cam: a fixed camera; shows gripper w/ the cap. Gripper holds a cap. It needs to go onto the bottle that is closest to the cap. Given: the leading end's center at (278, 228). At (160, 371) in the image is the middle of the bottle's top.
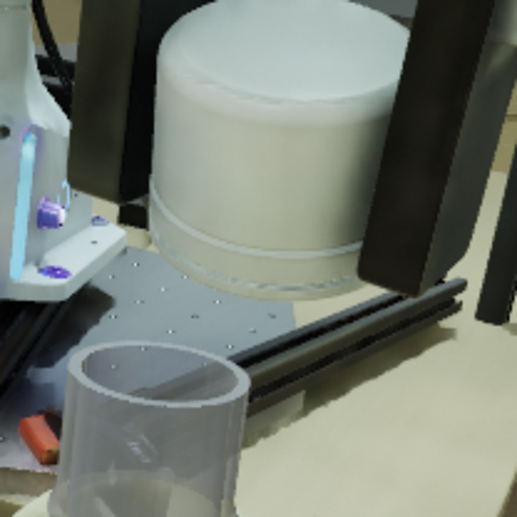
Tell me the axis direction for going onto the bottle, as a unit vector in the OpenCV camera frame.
[-0.14, 0.90, 0.42]

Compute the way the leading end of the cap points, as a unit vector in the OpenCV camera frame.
[-0.04, 0.70, 0.71]

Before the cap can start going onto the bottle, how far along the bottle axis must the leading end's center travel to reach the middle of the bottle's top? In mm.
22.9 mm

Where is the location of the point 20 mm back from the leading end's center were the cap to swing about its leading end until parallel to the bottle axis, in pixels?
(304, 56)

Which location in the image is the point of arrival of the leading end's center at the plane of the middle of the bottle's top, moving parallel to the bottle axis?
(251, 400)

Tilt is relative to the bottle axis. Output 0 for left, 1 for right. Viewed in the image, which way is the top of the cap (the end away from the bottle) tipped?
0

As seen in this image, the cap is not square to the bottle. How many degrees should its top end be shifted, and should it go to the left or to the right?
5 degrees, to the right

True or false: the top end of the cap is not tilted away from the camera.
True

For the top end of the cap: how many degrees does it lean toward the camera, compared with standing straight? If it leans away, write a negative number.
+20°

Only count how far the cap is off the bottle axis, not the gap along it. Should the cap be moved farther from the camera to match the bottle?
Yes

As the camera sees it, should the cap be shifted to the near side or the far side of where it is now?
the far side
